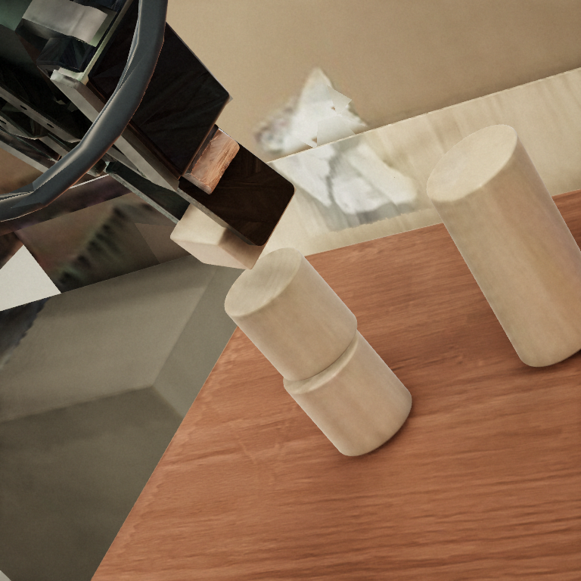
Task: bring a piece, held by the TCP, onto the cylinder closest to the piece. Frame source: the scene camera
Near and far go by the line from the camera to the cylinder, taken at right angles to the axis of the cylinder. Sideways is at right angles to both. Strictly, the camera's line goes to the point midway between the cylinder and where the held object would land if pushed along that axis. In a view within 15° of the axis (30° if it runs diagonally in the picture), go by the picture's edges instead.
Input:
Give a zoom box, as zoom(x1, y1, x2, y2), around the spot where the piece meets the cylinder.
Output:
zoom(180, 150, 390, 360)
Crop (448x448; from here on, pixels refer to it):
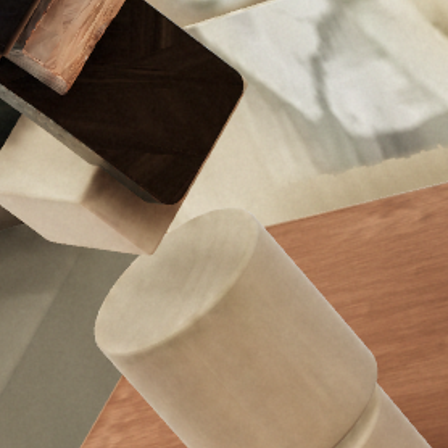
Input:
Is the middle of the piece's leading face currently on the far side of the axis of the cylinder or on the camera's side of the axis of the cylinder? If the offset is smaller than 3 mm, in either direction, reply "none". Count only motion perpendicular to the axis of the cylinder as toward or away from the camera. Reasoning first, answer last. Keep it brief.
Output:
Bottom at (150, 162), cylinder at (173, 278)
Gap along the axis ≈ 15.3 mm
Pushed straight on, it lands at (215, 237)
Its miss has a component of 3.2 px away from the camera
Scale that way ≈ 2.99 px/mm
Offset = 3.2 / 2.99 = 1.1 mm
Answer: none
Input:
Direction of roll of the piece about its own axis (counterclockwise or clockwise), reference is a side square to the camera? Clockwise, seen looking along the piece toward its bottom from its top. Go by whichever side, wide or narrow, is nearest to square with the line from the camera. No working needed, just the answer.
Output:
Counterclockwise
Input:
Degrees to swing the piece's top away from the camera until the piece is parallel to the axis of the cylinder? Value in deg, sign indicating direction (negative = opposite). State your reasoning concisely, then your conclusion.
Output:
If it were straight, the piece would be seen about 66° from end-on
It's seen about 63° from end-on
Its top leans 66 - 63 = 3° towards the camera, so its bottom points away from the camera
Answer: 3
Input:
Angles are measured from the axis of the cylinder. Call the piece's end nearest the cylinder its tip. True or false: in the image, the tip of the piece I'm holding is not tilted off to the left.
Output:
True
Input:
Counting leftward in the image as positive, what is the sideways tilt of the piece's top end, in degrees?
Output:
11°
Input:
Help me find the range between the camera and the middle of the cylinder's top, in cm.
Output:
65.6 cm
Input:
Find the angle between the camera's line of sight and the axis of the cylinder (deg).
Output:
65 deg
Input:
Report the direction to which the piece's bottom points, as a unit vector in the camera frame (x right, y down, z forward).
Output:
[0.71, 0.52, 0.48]
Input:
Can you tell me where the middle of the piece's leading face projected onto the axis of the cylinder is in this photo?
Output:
(108, 203)
